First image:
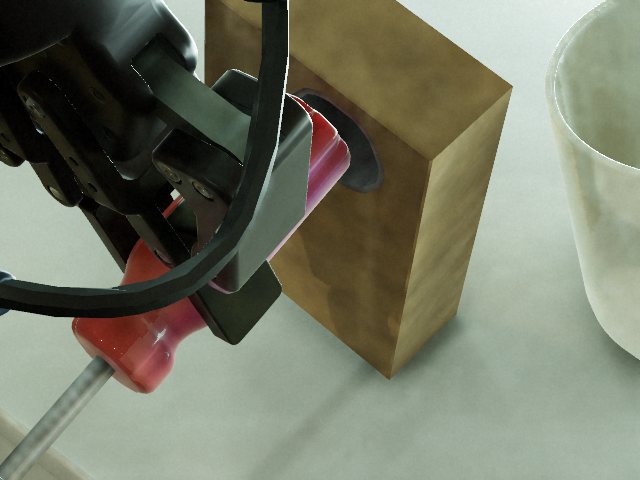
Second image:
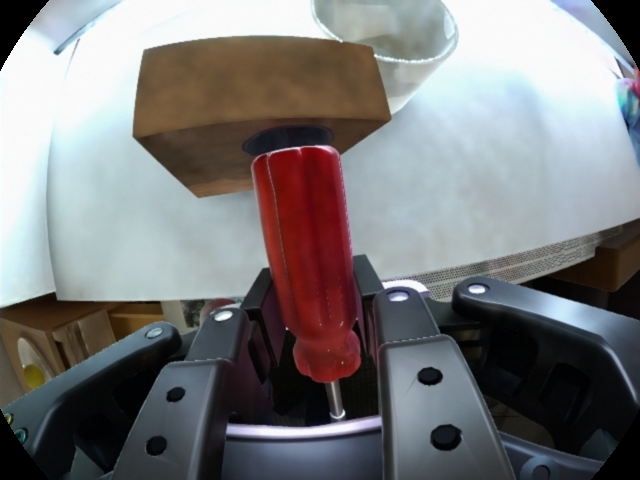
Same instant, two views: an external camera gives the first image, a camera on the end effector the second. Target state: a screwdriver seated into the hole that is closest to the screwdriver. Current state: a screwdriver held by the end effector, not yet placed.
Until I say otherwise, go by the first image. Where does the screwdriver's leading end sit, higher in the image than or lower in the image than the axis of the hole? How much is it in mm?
7.4 mm higher
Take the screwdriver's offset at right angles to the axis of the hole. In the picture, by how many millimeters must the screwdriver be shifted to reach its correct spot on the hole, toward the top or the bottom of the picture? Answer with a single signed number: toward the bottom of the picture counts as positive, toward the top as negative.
+7.4 mm
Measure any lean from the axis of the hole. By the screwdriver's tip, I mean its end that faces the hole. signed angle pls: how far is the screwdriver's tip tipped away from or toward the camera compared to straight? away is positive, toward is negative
-8°
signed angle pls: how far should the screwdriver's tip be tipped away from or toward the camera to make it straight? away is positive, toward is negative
+8°
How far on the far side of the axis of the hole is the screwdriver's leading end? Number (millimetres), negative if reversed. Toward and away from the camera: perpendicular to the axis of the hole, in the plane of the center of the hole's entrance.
-12.2
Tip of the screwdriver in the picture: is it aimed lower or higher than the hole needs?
higher
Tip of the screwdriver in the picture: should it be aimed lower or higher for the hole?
lower
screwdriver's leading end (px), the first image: [314, 124]
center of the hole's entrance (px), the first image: [335, 141]
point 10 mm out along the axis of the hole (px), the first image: [311, 162]
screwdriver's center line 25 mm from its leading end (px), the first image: [256, 190]
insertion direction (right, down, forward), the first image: [0.67, -0.61, 0.42]
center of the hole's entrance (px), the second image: [288, 143]
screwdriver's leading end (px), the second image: [293, 150]
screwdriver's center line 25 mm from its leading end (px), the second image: [304, 223]
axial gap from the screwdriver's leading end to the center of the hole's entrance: 7.6 mm
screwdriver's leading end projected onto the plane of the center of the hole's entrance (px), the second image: [291, 129]
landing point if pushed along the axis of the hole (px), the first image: [333, 108]
